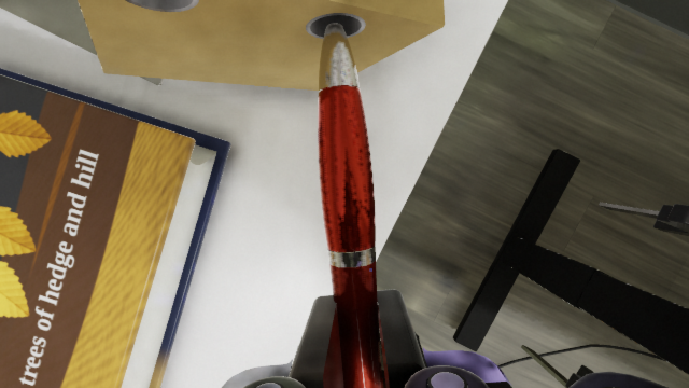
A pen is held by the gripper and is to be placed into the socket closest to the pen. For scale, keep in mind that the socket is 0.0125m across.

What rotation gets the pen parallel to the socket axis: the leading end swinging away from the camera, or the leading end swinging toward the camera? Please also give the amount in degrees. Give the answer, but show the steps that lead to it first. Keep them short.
If it were straight, the pen would be seen about 67° from end-on
It's seen about 68° from end-on
Its tail end leans 68 - 67 = 1° away from the camera, so its leading end points toward the camera
Answer: away, 1 degree
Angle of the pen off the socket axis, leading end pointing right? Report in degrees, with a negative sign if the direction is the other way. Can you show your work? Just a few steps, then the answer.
Leading end at (334, 25)
50 mm back along its center line: (350, 234)
If it were straight, that would be at (347, 235)
The difference has a component of 2.9 px right
At about 4.05 px/mm, that's 2.9 / 4.05 = 0.7 mm
Its tail end leans asin(0.7 / 50) = 1° that way, so its leading end points left
Answer: -1
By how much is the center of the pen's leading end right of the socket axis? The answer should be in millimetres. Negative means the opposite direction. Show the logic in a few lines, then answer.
Leading end at (334, 25), socket at (335, 27)
Gap along the axis ≈ 0.6 mm
Pushed straight in, it lands at (334, 23)
Its miss has a component of 1.4 px left
Scale that way ≈ 4.17 px/mm
Offset = 1.4 / 4.17 = 0.3 mm
Answer: -0.3
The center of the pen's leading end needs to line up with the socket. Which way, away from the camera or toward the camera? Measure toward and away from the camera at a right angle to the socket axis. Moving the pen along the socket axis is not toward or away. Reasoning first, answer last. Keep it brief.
Leading end at (334, 25), socket at (335, 27)
Gap along the axis ≈ 0.6 mm
Pushed straight in, it lands at (334, 23)
Its miss has a component of 4.3 px toward the camera
Scale that way ≈ 1.85 px/mm
Offset = 4.3 / 1.85 = 2.3 mm
Answer: away
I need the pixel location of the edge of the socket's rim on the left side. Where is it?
(310, 29)
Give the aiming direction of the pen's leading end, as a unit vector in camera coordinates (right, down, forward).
[-0.08, -0.99, -0.08]
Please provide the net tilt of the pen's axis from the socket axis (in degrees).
2 degrees
